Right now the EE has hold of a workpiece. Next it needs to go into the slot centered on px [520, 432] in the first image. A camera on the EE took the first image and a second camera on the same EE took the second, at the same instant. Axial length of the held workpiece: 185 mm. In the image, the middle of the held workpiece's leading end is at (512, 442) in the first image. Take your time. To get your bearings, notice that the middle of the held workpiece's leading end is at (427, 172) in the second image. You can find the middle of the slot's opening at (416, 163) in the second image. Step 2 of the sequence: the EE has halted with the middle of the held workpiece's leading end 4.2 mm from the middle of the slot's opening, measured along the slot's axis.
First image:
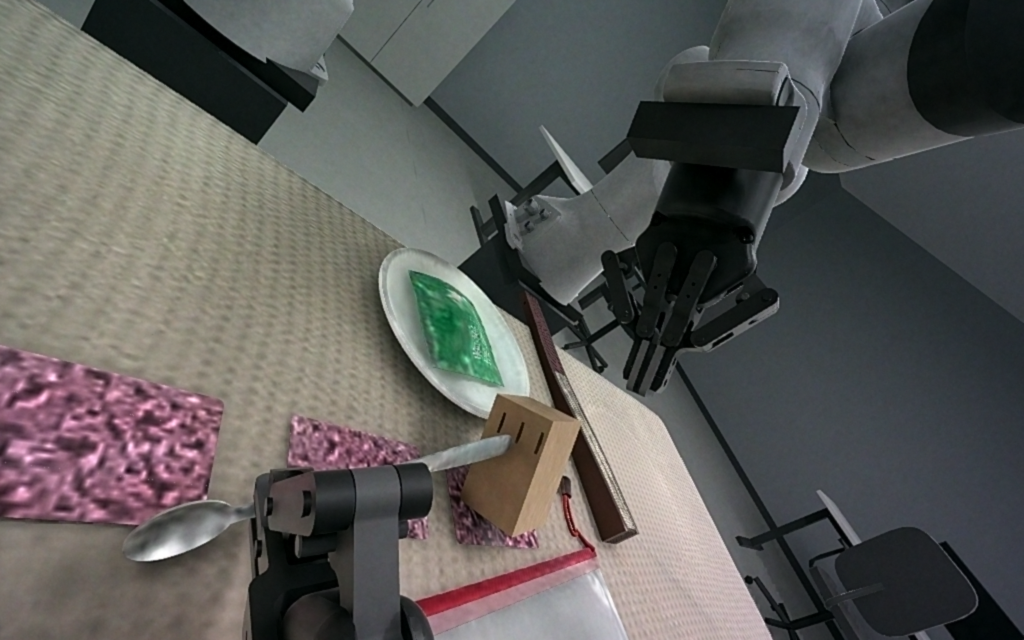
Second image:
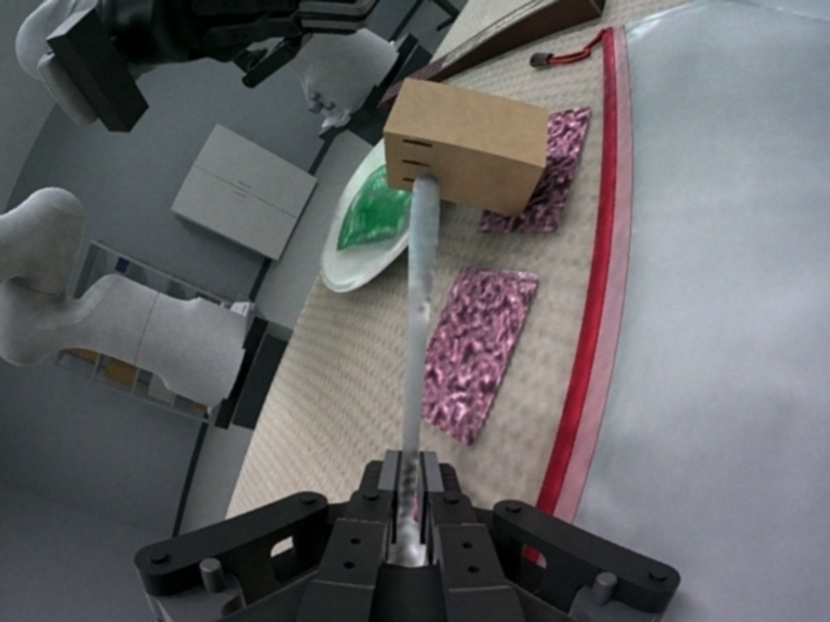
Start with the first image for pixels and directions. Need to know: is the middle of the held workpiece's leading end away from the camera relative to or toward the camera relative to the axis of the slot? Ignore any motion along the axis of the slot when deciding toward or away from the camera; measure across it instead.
away

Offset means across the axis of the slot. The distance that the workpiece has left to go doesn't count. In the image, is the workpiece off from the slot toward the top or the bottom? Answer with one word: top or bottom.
bottom

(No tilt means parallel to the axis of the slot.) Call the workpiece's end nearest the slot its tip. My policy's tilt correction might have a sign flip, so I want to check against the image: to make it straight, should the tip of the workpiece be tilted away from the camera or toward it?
The tip should be tilted away from the camera.

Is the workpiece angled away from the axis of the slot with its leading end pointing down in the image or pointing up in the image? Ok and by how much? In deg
up, 7°

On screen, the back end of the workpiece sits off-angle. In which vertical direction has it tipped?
Down

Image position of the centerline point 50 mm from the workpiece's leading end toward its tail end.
(452, 457)

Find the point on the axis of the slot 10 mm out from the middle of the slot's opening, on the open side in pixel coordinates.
(511, 433)

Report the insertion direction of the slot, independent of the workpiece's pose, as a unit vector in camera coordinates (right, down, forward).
[0.54, 0.20, 0.82]

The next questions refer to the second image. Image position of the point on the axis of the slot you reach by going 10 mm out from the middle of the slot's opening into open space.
(411, 178)

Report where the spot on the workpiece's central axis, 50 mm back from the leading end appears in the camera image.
(421, 270)

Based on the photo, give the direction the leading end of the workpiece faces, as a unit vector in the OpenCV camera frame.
[0.06, -0.97, 0.23]

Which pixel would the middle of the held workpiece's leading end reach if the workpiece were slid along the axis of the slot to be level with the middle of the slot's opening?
(429, 166)

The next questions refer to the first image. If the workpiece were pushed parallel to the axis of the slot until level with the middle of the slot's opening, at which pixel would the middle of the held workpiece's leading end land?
(515, 442)

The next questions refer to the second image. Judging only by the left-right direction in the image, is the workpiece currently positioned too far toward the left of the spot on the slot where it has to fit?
No

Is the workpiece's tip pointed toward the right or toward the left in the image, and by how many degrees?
Toward the left, 11°

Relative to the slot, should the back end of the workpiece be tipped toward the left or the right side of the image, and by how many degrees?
Toward the left side, 11 degrees
